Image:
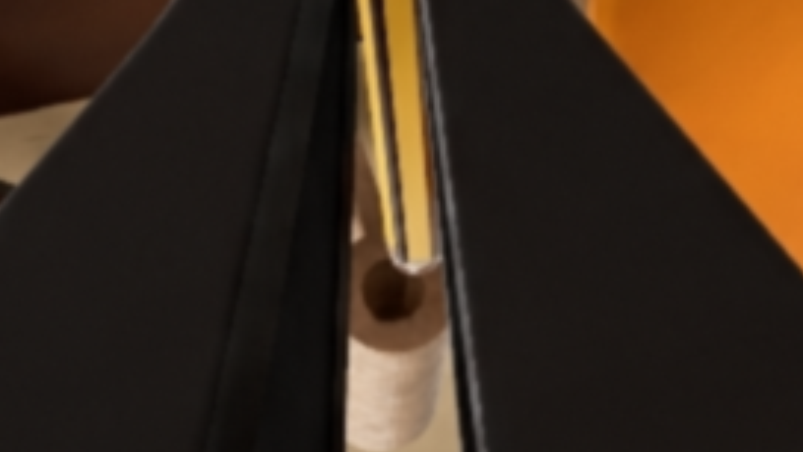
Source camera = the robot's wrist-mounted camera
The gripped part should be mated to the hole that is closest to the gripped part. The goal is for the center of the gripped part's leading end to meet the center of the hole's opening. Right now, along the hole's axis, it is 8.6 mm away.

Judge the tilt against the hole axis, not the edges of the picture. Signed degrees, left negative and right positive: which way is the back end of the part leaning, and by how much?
-6.4°
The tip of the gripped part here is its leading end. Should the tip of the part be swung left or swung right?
It should be swung left.
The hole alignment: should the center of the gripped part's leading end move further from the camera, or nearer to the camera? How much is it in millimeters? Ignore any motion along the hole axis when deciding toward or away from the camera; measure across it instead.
0.0 mm
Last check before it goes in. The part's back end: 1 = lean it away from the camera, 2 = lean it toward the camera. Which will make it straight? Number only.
1
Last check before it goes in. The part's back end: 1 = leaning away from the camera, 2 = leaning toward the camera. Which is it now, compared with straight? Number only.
2
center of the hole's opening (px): (393, 288)
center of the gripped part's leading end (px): (416, 251)
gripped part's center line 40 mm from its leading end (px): (399, 53)
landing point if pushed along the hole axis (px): (411, 291)
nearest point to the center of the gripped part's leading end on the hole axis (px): (398, 248)
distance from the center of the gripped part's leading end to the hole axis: 2.2 mm
